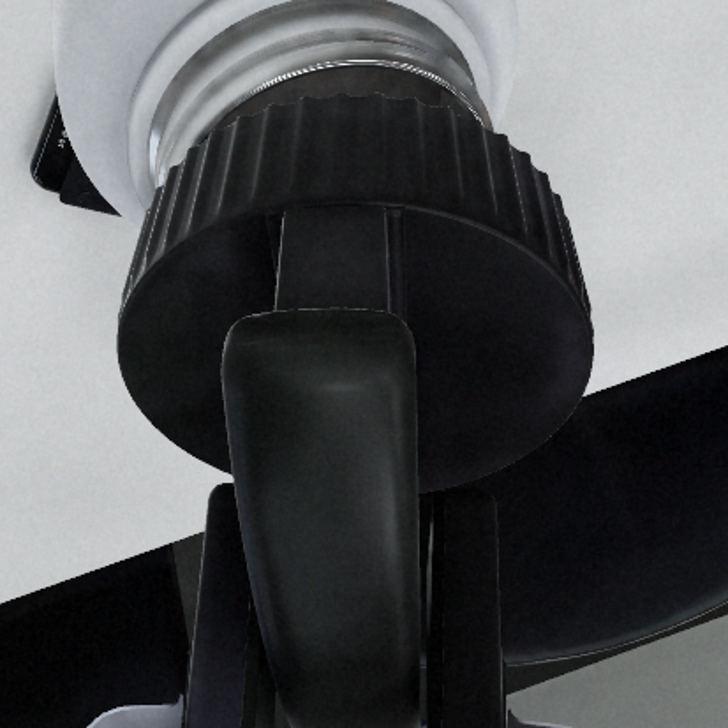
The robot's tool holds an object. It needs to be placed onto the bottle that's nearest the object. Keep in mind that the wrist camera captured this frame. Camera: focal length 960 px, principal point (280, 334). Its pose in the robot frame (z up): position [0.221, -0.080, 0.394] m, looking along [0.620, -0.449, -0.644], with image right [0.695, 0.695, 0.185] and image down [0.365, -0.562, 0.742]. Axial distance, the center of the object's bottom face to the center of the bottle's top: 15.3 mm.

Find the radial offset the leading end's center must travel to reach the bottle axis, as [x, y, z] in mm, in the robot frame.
[0.2, 0.2, 0.0]

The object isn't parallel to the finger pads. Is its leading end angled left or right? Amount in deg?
left, 1°

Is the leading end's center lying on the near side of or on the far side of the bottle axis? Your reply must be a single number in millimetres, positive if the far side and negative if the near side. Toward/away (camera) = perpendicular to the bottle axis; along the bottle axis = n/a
-0.1

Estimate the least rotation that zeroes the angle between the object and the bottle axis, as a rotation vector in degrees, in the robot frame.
[-10, 10, 0]

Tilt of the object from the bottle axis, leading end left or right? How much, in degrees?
right, 14°

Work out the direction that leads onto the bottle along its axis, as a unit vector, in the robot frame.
[0.00, 0.00, -1.00]

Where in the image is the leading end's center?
(352, 268)

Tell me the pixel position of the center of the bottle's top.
(333, 205)

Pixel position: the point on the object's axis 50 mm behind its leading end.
(347, 550)

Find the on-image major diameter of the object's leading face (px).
429 px

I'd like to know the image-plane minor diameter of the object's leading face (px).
303 px

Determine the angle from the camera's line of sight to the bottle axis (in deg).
43°

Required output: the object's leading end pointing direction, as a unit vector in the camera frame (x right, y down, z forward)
[0.06, -0.76, 0.65]

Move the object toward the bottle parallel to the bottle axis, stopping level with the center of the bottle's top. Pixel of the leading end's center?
(331, 206)

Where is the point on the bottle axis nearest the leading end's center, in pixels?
(353, 268)

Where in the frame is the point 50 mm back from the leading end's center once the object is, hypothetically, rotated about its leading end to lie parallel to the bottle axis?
(444, 542)

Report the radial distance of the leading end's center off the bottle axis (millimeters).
0.3 mm
